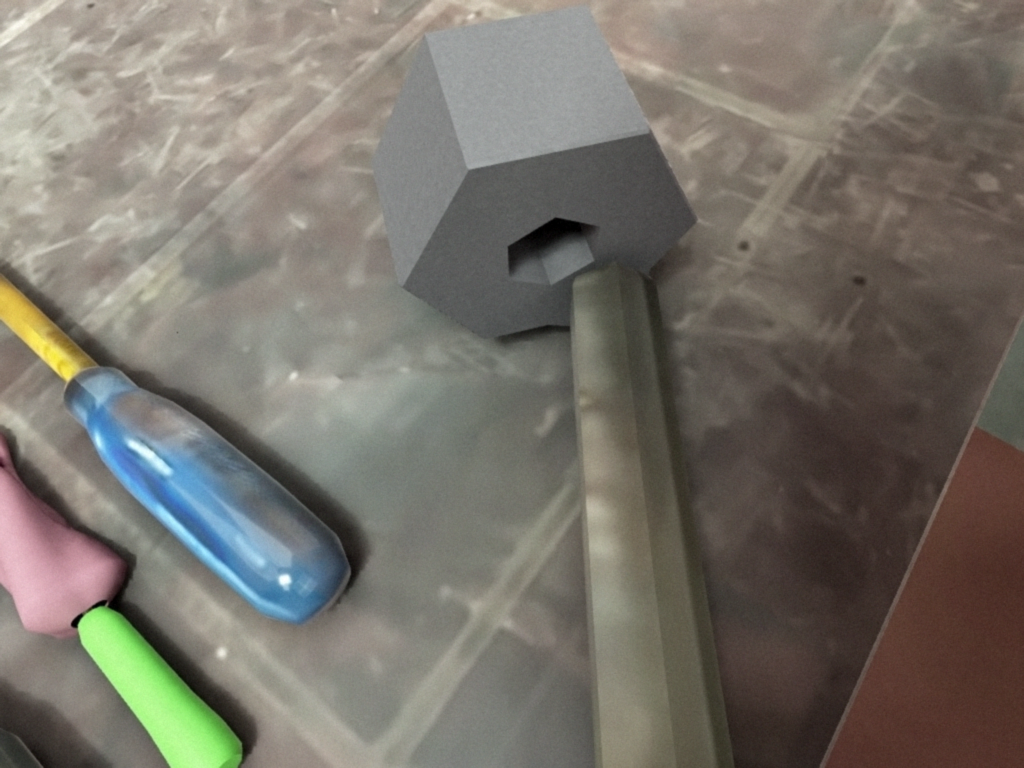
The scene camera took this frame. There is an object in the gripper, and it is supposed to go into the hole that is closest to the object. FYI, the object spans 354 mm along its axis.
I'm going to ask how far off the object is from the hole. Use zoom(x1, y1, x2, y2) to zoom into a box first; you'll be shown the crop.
zoom(380, 110, 820, 550)
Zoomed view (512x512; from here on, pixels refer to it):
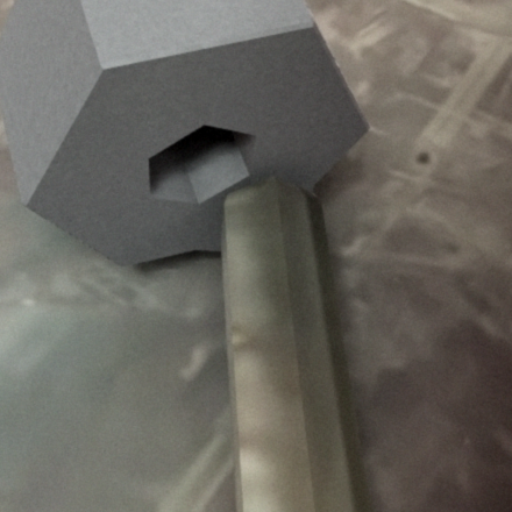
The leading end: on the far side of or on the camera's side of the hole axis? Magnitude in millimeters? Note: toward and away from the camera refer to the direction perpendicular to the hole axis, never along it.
18.4 mm to the far side
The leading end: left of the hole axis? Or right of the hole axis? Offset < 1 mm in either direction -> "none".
right
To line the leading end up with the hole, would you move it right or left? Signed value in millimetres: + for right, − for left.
-9.1
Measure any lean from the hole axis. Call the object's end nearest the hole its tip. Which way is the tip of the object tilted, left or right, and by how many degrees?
Right, 12 degrees
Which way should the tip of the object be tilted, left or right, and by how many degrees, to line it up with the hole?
Left, 12 degrees
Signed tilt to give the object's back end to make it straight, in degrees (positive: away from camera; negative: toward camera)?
+12°
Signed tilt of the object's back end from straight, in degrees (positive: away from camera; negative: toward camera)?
-12°
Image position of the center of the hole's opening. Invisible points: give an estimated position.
(201, 167)
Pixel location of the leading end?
(268, 210)
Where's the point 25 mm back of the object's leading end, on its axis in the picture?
(279, 308)
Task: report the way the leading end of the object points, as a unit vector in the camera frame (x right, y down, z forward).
[0.01, -0.82, 0.57]
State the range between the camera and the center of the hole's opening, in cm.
14.5 cm
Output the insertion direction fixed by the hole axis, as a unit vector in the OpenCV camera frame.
[-0.26, -0.86, 0.44]
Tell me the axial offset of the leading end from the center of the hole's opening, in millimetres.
3.2
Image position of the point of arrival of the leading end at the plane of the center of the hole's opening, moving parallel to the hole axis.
(263, 198)
